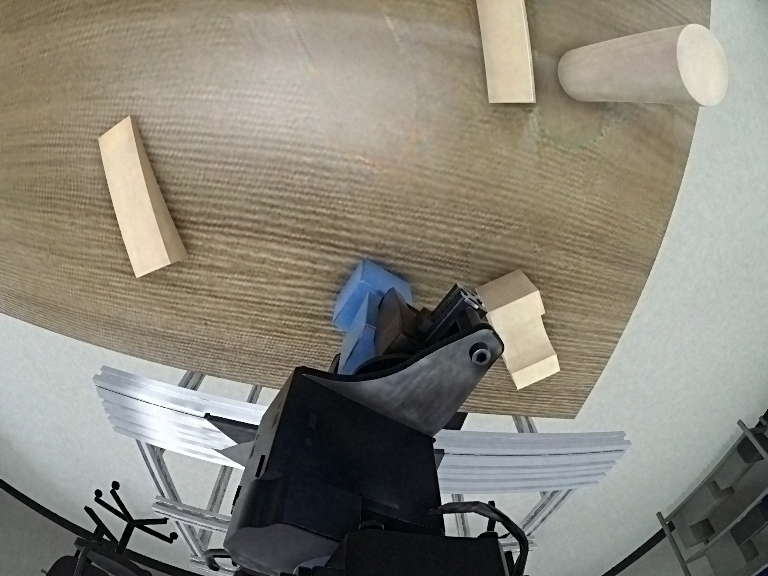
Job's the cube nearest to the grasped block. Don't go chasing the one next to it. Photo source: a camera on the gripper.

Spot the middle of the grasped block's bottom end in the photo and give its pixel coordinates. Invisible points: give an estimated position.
[382, 329]

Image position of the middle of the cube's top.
[372, 317]

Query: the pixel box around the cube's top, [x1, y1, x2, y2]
[330, 278, 414, 351]

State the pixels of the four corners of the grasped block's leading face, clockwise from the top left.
[368, 290], [425, 316], [395, 363], [341, 341]

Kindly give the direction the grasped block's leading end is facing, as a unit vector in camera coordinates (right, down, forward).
[0.00, -0.42, 0.91]

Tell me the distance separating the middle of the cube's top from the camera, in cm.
18.0 cm

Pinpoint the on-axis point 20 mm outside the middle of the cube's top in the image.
[371, 340]

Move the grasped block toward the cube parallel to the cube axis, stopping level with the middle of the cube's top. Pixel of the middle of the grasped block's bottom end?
[382, 317]

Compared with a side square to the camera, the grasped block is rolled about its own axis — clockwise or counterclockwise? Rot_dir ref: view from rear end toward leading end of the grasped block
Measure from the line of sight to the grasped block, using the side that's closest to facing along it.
clockwise

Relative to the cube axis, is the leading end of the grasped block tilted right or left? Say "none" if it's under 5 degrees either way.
none

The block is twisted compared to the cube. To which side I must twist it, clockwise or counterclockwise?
Clockwise

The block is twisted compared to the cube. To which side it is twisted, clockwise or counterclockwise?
Counterclockwise

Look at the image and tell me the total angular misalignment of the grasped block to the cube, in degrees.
2 degrees
